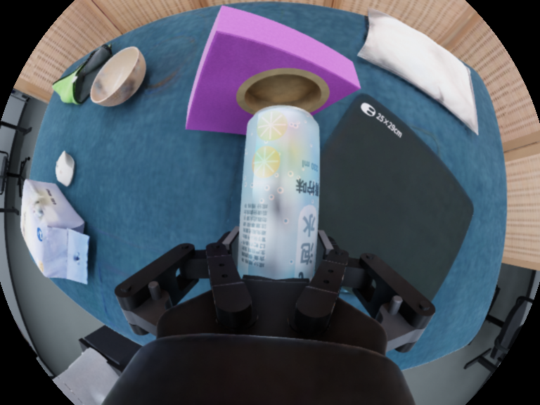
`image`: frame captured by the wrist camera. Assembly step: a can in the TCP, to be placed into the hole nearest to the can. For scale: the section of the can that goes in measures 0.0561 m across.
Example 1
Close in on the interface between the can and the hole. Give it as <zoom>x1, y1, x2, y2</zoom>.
<zoom>70, 30, 370, 330</zoom>
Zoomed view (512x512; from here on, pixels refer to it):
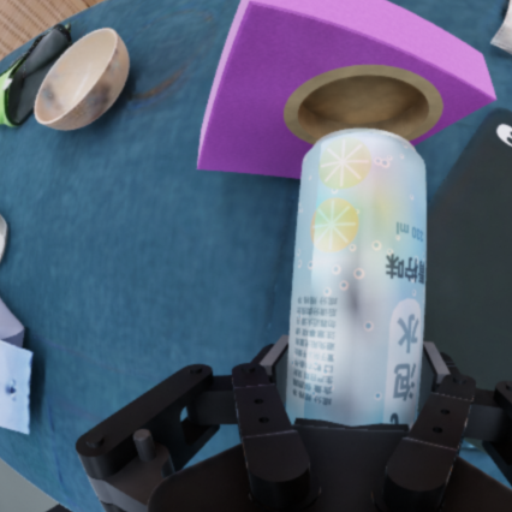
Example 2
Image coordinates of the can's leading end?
(364, 154)
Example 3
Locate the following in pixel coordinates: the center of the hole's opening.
(363, 115)
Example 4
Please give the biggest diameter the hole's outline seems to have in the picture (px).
132
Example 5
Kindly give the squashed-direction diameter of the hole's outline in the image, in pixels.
70
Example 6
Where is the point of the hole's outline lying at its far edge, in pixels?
(365, 145)
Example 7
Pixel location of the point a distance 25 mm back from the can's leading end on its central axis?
(361, 205)
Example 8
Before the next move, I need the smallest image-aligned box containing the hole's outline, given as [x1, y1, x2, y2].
[297, 75, 429, 145]
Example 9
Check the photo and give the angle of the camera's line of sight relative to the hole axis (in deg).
57
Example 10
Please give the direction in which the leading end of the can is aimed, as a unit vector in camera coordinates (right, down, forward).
[0.06, -1.00, 0.06]
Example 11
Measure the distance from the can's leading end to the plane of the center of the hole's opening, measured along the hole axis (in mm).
19
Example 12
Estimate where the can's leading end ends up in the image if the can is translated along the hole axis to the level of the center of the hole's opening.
(361, 120)
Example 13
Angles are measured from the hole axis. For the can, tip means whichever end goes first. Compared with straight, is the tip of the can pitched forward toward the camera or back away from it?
The tip is pitched back away from the camera.
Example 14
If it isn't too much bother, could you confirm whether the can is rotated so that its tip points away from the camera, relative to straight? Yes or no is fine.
Yes
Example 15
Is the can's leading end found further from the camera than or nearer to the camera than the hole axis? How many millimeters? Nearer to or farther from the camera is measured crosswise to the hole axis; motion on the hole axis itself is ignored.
4 mm further
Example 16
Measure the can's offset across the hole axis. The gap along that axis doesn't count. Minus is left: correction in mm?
1 mm
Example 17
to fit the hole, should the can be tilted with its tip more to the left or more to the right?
left
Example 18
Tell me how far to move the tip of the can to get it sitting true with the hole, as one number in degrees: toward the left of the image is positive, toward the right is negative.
6°
